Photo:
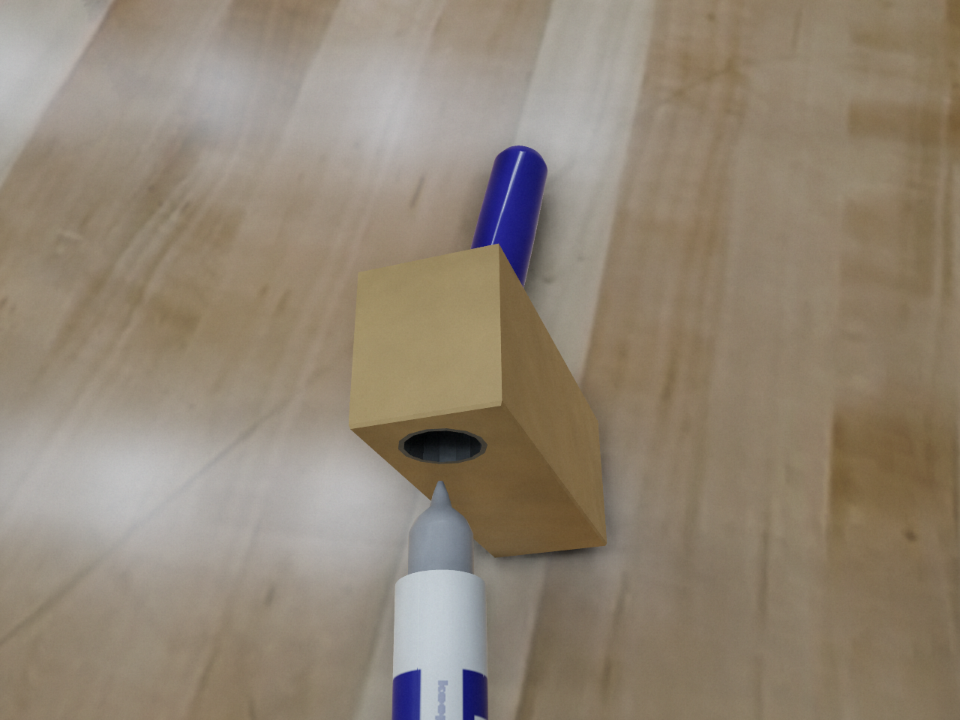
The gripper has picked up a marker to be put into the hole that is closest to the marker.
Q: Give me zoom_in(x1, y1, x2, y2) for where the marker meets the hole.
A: zoom_in(250, 290, 680, 720)
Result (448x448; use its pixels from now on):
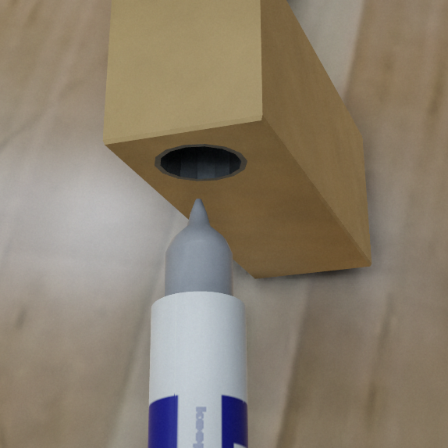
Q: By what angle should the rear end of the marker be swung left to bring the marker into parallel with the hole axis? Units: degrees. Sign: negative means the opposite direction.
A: 1
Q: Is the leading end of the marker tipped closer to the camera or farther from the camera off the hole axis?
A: Farther
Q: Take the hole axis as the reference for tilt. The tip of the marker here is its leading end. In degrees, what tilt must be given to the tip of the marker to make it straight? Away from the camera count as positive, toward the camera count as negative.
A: -5°
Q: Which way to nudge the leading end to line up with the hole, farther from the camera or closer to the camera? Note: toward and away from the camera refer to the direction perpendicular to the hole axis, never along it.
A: Closer
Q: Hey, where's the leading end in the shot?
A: (198, 199)
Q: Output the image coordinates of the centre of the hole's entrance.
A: (200, 163)
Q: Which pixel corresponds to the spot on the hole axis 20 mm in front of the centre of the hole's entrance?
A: (198, 314)
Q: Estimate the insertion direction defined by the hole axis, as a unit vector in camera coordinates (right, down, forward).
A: [-0.01, -0.88, 0.48]
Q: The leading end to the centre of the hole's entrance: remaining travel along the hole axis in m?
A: 0.0038 m
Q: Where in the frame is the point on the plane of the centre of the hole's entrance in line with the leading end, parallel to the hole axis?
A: (198, 173)
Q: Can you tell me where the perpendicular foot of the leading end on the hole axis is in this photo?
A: (200, 190)
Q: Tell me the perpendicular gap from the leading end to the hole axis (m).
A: 0.0034 m
